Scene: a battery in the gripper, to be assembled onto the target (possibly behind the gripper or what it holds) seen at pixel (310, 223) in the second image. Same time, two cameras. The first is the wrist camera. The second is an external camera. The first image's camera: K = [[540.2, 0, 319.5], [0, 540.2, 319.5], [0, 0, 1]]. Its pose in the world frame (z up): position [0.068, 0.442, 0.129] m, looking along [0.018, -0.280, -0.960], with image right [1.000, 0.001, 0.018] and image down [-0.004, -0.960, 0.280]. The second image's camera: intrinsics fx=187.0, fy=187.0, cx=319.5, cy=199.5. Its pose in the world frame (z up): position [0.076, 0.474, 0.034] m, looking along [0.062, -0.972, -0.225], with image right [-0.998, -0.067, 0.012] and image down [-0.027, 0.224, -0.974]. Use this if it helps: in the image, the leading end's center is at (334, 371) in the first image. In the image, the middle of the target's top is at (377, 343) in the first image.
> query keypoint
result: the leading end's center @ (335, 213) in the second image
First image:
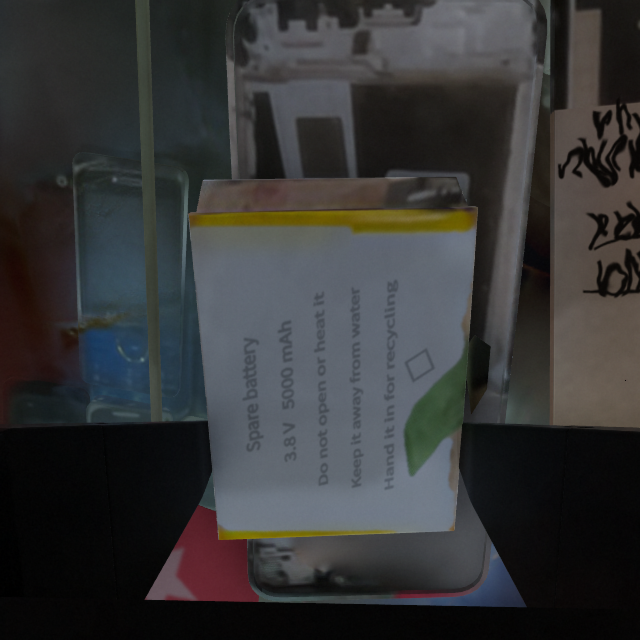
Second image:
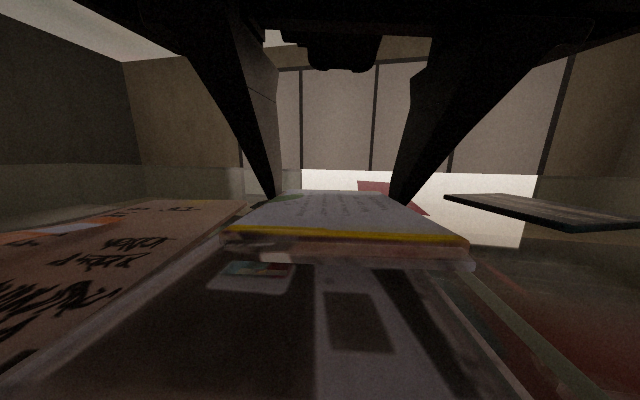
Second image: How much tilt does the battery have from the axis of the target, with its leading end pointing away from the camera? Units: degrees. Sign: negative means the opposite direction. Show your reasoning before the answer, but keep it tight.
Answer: If it were straight, the battery would be seen about 73° from end-on
It's seen about 75° from end-on
Its back end leans 75 - 73 = 2° away from the camera, so its leading end points towards the camera
Answer: -2
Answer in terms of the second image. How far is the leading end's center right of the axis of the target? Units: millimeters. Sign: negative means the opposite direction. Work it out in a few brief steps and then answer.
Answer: Leading end at (335, 213), target at (310, 223)
Gap along the axis ≈ 3.2 mm
Pushed straight on, it lands at (334, 219)
Its miss has a component of 24.4 px right
Scale that way ≈ 2.31 px/mm
Offset = 24.4 / 2.31 = 10.6 mm
Answer: +10.6
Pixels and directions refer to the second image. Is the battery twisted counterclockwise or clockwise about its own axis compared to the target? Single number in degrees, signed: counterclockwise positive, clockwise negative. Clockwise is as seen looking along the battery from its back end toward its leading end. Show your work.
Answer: Across its leading end, its midline runs from (267, 210) to (404, 215)
Matched to the target, that would run from (268, 210) to (405, 215)
So it's rolled about 1° counterclockwise
Answer: +1
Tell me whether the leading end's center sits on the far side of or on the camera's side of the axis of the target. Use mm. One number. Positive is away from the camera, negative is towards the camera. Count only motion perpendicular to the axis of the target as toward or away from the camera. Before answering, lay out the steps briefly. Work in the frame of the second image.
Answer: The second image: leading end at (335, 213), target at (310, 223)
The first image: leading end at (334, 371), target at (377, 343)
Let g be the gap along the axis, d the offset away from the second image's camera, and s the offset to the right in the second image
s ≈ 10.6 mm
In the second image it looks 4.6 mm out along the axis: 0.94 g + 0.35 d - 0.02 s = 4.6
In the first image it looks 2.8 mm out along the axis: 0.34 g + 0.89 d - 0.3 s = 2.8
Solving: g = 3.1 mm, d = 5.6 mm
Answer: +5.6
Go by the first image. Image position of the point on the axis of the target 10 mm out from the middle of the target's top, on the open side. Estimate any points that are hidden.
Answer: (382, 357)
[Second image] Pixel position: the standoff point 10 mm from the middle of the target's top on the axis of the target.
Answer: (310, 200)
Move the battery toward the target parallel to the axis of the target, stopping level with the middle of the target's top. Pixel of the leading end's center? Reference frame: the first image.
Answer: (334, 366)
